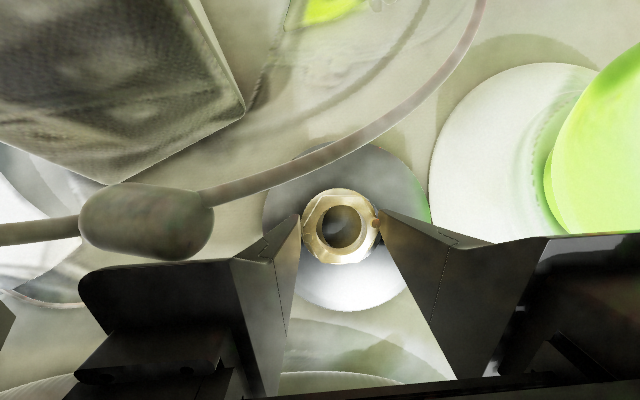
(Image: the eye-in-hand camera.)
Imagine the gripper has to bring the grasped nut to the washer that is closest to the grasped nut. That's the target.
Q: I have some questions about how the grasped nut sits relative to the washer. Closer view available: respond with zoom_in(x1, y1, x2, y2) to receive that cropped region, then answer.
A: zoom_in(230, 150, 410, 330)
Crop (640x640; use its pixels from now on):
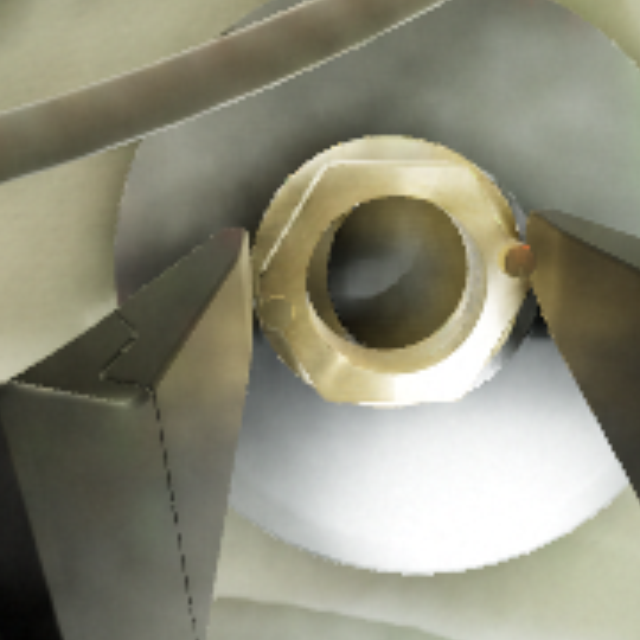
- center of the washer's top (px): (418, 273)
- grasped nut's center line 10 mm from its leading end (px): (395, 284)
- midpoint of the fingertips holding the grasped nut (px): (376, 251)
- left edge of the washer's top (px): (292, 274)
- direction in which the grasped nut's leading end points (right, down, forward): [-0.05, -0.09, 0.99]
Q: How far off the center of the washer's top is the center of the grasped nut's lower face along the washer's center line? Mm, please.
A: Can't tell exactly when looking along the axis: probably 2 to 15 mm. A side view would settle it.
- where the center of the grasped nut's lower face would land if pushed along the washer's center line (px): (382, 268)
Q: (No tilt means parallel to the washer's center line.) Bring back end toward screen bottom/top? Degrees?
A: Toward screen top, 10.2°
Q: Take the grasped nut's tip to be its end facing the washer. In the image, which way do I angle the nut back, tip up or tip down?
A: Tip down
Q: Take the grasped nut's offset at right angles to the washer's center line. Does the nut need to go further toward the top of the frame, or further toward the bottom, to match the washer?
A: Further toward the bottom
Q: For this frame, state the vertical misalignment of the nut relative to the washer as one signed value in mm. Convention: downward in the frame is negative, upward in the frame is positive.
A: +1.0 mm
